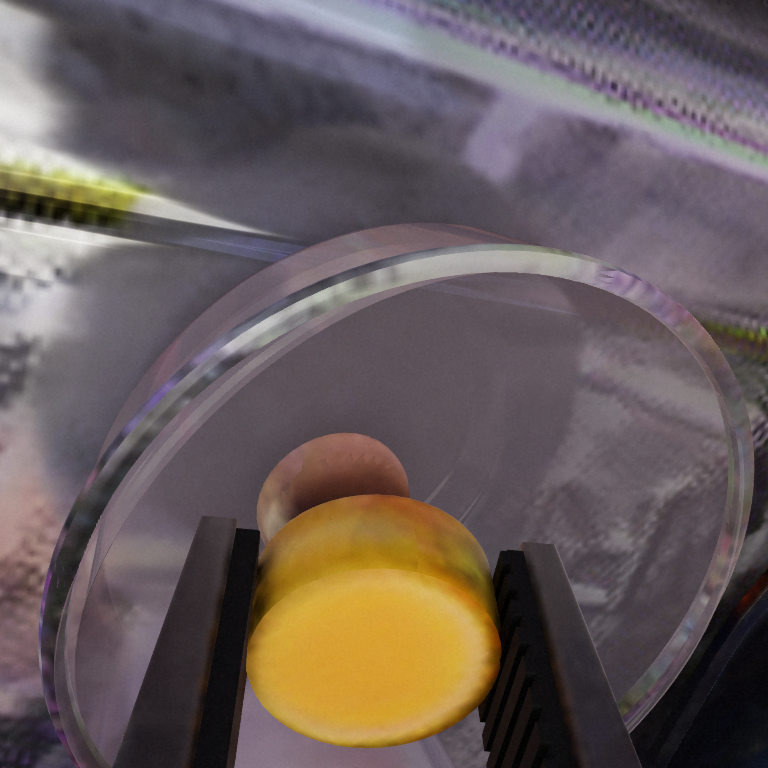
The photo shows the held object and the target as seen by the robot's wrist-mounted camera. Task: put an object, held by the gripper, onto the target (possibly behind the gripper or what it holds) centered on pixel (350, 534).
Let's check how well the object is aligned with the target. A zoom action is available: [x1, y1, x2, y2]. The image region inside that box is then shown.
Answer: [190, 350, 600, 760]
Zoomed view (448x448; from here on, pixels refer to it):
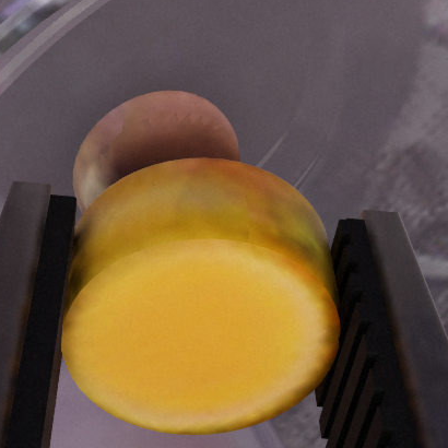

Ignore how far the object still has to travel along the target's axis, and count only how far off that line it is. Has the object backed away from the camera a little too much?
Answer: No

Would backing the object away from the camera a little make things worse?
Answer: No

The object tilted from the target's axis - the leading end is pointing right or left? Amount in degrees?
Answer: right, 17.4 deg
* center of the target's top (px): (175, 201)
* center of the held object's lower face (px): (198, 256)
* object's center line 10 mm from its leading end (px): (198, 315)
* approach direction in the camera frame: [-0.33, -0.44, 0.83]
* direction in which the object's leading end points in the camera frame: [-0.02, -0.48, 0.88]
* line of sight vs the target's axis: 41.0 deg
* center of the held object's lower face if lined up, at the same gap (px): (203, 257)
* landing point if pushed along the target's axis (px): (170, 199)
